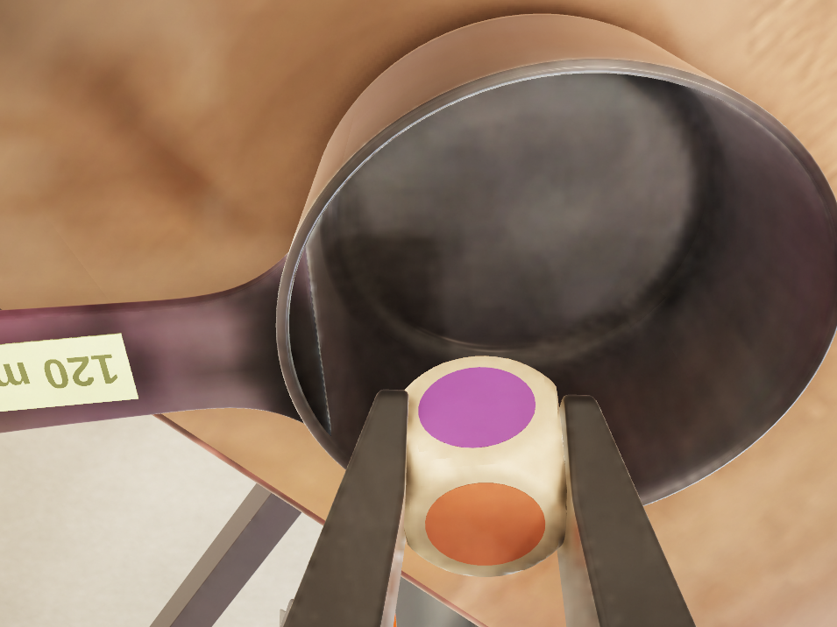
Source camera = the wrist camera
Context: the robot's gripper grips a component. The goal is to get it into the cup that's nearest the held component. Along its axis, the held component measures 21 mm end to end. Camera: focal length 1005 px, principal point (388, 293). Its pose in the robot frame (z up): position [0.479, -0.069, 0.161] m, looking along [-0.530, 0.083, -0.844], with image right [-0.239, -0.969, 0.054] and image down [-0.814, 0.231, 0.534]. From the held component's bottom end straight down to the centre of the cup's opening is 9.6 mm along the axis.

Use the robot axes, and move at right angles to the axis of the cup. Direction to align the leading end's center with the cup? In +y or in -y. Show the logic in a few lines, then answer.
Move right ≈ 14.4 mm, along [0.05, -1.00, 0.00]
Move away from the camera ≈ -3.0 mm, along [-1.00, -0.05, 0.00]
y: 14.4 × -1.0 + -3.0 × -0.05 = -14.2 mm
=> -y
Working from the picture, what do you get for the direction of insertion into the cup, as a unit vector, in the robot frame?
[0.00, 0.00, -1.00]
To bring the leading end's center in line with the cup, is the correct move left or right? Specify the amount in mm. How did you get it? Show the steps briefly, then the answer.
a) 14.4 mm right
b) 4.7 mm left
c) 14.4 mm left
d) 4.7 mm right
Leading end at (480, 411), cup at (562, 329)
Gap along the axis ≈ 9.6 mm
Pushed straight in, it lands at (472, 370)
Its miss has a component of 97.7 px left
Scale that way ≈ 6.77 px/mm
Offset = 97.7 / 6.77 = 14.4 mm
=> a
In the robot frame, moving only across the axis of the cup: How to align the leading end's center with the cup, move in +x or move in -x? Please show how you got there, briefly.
Move right ≈ 14.4 mm, along [0.05, -1.00, 0.00]
Move away from the camera ≈ -3.0 mm, along [-1.00, -0.05, 0.00]
x: 14.4 × 0.05 + -3.0 × -1.0 = 3.7 mm
=> +x
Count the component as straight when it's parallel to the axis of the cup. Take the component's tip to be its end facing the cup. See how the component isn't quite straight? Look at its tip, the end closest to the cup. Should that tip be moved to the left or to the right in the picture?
Left
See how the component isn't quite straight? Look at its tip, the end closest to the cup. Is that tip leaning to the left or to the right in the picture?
Right
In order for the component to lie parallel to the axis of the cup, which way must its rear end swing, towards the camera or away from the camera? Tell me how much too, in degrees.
Towards, 1 deg
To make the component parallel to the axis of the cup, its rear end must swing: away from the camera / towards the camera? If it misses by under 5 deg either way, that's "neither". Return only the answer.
neither
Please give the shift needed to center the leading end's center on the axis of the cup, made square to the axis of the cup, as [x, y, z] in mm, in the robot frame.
[3.7, -14.3, 0.0]
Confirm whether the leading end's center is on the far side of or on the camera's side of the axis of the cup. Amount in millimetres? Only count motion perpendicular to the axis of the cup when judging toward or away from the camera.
Far side, 3.0 mm
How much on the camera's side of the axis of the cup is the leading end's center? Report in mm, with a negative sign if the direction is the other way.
-3.0
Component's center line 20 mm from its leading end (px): (485, 517)
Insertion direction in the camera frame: [-0.05, -0.53, 0.84]
